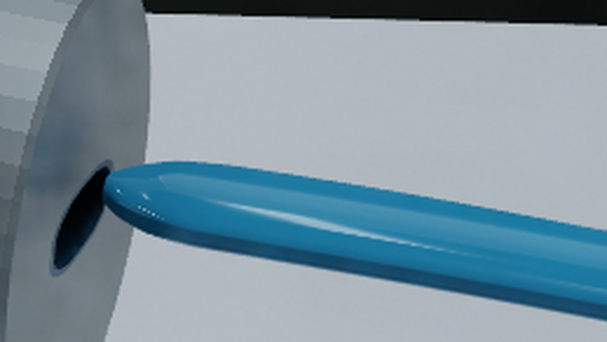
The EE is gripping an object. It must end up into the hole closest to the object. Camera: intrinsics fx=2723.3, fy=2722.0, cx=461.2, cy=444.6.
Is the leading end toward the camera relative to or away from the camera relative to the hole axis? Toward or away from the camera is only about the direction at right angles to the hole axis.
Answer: Toward

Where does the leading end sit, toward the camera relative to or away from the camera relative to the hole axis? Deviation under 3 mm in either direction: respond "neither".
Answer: Toward

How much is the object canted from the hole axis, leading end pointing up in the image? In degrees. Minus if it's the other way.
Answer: -1
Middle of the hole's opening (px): [82, 217]
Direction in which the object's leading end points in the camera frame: [-0.98, -0.18, 0.11]
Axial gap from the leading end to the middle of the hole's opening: 3 mm
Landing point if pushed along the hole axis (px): [75, 179]
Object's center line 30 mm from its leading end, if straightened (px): [511, 269]
